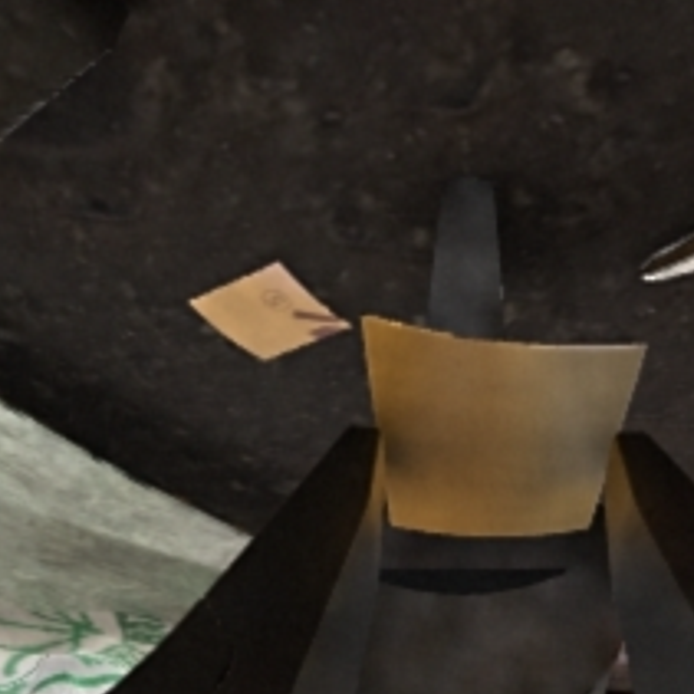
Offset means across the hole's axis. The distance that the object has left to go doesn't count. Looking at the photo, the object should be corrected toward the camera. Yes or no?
Yes
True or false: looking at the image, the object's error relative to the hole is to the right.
True
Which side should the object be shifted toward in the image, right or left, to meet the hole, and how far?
Left, 4.5 mm
